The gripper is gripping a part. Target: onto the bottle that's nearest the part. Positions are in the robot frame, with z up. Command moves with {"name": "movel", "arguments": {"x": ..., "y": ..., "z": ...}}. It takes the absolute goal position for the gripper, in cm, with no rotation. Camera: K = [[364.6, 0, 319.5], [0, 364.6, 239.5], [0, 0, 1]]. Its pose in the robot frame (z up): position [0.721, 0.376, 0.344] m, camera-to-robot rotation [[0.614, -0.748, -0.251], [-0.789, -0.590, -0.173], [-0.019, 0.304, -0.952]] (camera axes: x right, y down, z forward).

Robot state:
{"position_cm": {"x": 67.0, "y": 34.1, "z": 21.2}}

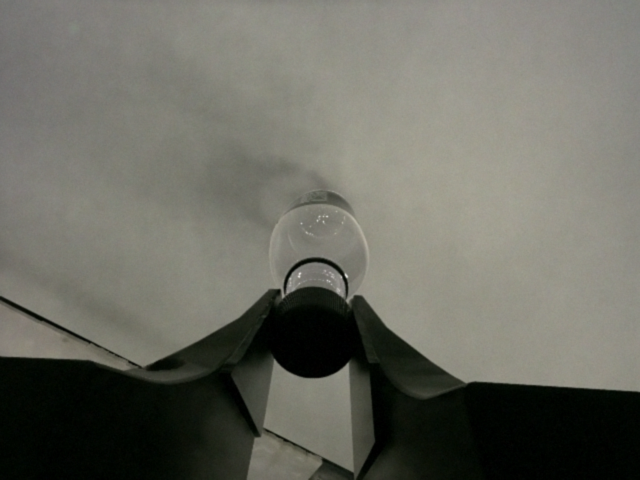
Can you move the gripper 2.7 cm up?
{"name": "movel", "arguments": {"x": 67.0, "y": 34.1, "z": 23.9}}
